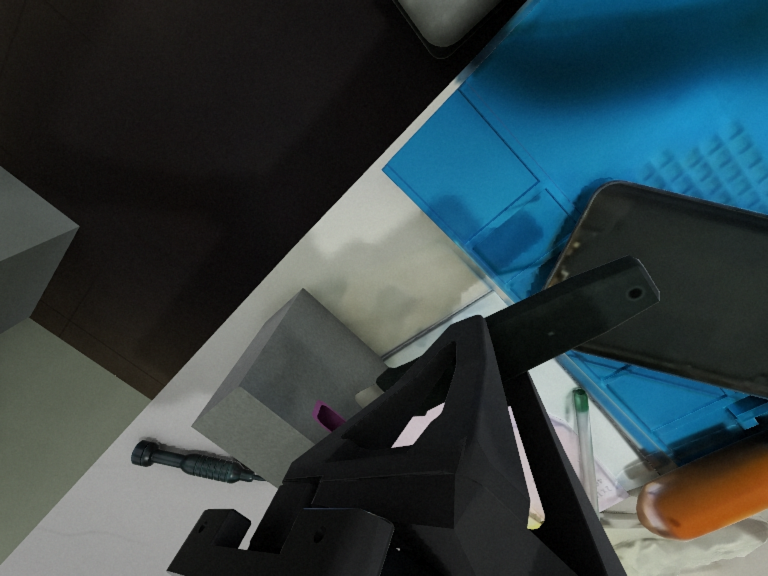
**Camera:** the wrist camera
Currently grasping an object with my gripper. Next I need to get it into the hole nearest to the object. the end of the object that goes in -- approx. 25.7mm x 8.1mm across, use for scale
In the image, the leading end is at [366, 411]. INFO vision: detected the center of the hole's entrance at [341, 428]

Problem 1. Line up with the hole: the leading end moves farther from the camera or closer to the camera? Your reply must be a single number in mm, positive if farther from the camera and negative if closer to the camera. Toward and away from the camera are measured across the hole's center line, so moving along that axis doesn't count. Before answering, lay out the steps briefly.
Leading end at [366, 411], hole at [341, 428]
Gap along the axis ≈ 15.3 mm
Pushed straight in, it lands at [343, 426]
Its miss has a component of 2.9 px farther from the camera
Scale that way ≈ 1.46 px/mm
Offset = 2.9 / 1.46 = 2.0 mm
Answer: -2.0
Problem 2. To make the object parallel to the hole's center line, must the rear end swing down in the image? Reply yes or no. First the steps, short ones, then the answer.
Leading end at [366, 411]
50 mm back along its center line: [460, 366]
If it were straight, that would be at [454, 354]
The difference has a component of 13.3 px down in the image
At about 2.64 px/mm, that's 13.3 / 2.64 = 5.0 mm
Its rear end leans asin(5.0 / 50) = 6° that way, so its leading end points up in the image
Answer: No
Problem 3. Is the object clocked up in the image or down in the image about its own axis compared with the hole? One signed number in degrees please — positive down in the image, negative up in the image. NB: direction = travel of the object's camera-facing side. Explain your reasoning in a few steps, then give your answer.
Across its leading end, its midline runs from [352, 398] to [379, 423]
Matched to the hole, that would run from [352, 397] to [379, 424]
So it's rolled about 2° down in the image
Answer: 2
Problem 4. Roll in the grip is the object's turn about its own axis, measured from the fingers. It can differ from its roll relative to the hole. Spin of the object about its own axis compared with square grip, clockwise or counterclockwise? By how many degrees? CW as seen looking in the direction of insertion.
Counterclockwise, 1°
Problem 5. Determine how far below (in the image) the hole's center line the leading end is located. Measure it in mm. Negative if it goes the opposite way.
-0.5
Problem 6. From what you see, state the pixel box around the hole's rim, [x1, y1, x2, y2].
[316, 402, 365, 455]
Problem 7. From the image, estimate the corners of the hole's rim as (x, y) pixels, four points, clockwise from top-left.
[322, 402], [365, 437], [361, 455], [316, 419]
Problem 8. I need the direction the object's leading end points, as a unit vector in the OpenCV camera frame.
[-0.75, 0.48, 0.44]
